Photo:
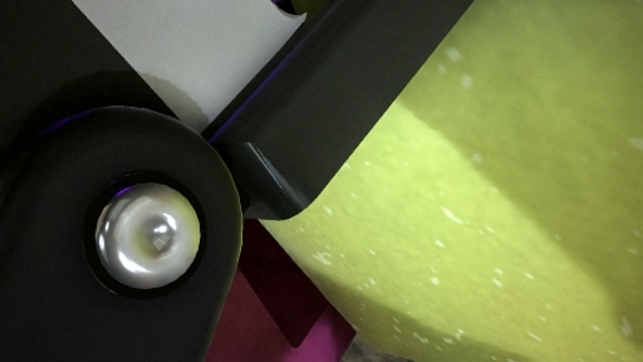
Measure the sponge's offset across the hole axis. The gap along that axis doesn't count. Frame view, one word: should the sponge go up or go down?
up

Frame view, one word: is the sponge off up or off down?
down

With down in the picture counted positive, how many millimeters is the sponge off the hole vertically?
2 mm

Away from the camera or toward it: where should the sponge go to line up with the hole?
Toward it

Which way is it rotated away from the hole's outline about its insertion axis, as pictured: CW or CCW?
CCW

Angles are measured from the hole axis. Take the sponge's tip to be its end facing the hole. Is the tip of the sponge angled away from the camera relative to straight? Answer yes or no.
yes
